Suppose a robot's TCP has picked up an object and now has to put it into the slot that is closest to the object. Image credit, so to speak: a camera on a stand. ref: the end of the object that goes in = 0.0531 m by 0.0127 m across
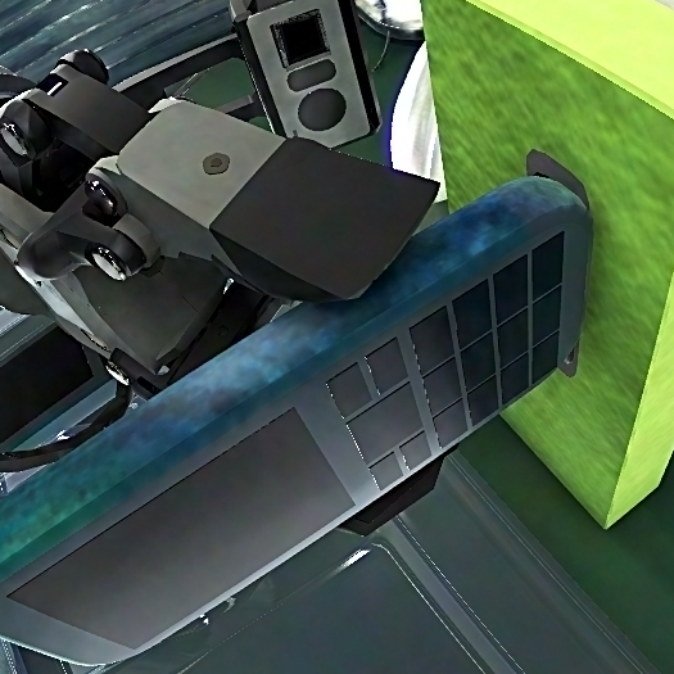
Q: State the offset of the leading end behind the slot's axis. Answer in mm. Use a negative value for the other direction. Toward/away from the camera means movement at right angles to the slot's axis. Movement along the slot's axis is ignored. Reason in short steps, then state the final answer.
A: Leading end at (575, 263), slot at (555, 279)
Gap along the axis ≈ 0.7 mm
Pushed straight in, it lands at (577, 262)
Its miss has a component of 28.1 px toward the viewer
Scale that way ≈ 2.15 px/mm
Offset = 28.1 / 2.15 = 13.1 mm
Answer: -13.1
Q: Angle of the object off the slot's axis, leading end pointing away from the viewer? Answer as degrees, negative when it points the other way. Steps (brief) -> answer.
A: If it were straight, the object would be seen about 62° from end-on
It's seen about 62° from end-on
Its rear end leans 62 - 62 = 0°
Answer: 0
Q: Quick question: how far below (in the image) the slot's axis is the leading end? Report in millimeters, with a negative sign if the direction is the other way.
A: -0.4
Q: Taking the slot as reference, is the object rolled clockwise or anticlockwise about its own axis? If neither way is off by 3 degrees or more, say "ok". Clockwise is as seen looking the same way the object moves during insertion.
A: ok
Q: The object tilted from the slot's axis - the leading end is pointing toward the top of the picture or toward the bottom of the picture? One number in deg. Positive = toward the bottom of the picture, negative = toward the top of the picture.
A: 0
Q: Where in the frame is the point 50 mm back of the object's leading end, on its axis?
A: (362, 403)
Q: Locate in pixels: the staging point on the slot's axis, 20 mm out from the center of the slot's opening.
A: (481, 326)
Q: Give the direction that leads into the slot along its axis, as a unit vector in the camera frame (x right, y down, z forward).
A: [0.80, -0.51, 0.32]
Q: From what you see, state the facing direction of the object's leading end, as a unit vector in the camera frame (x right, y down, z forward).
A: [0.79, -0.52, 0.32]
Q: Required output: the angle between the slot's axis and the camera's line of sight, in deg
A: 64 degrees
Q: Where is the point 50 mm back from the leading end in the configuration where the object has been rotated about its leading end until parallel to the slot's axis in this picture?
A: (361, 401)
